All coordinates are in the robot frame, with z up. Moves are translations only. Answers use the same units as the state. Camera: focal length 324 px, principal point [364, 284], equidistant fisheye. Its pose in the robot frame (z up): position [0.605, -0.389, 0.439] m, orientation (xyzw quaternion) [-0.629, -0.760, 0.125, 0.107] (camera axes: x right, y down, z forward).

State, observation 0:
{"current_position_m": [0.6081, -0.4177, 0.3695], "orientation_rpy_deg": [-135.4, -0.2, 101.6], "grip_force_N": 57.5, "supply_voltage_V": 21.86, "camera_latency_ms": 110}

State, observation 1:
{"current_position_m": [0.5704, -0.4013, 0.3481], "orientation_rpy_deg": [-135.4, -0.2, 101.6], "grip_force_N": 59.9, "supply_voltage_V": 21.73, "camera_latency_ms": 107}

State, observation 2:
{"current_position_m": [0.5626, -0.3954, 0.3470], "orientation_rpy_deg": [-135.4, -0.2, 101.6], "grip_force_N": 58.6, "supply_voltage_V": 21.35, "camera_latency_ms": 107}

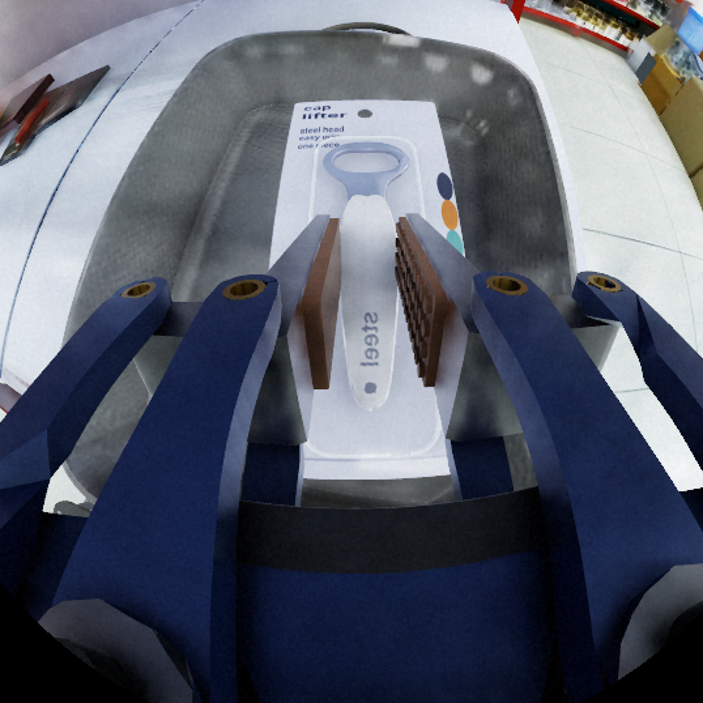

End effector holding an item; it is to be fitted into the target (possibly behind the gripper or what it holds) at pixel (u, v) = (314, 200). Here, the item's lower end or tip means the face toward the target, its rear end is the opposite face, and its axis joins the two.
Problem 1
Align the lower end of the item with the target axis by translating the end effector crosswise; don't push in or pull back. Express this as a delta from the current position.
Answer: [-0.0192, -0.0259, 0.0000]

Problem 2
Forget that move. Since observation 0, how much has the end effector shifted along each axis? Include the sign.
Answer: [-0.0455, 0.0223, -0.0225]

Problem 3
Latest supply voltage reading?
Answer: 21.35 V
